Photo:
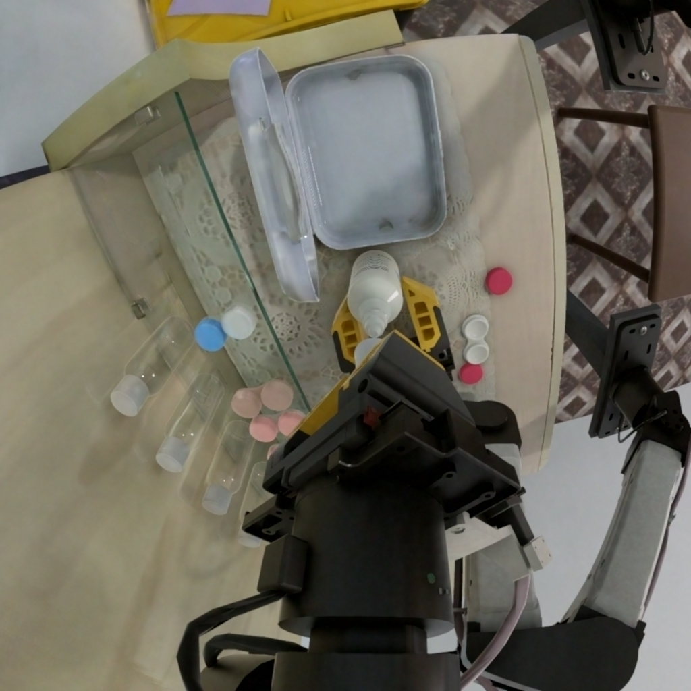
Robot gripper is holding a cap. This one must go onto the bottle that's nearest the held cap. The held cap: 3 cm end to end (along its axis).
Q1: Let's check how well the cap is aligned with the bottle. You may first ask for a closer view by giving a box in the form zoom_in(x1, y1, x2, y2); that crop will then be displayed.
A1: zoom_in(320, 270, 420, 370)
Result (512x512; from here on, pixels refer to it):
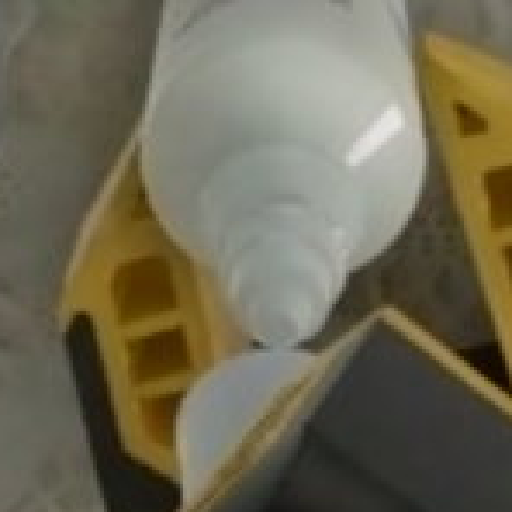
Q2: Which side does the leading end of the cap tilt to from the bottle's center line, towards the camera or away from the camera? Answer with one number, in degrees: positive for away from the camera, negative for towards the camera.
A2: 0
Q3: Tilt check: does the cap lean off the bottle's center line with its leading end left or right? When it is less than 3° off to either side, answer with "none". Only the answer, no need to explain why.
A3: none
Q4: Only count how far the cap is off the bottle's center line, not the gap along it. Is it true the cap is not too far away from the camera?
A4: No
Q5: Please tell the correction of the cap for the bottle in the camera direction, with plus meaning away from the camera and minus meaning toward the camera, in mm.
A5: -2.5 mm
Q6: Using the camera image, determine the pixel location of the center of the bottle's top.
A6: [280, 330]
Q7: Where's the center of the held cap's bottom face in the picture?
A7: [277, 431]
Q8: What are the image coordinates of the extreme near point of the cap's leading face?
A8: [276, 345]
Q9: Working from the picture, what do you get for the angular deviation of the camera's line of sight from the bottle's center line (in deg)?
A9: 31°
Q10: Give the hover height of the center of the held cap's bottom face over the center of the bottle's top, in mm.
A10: 19.4 mm
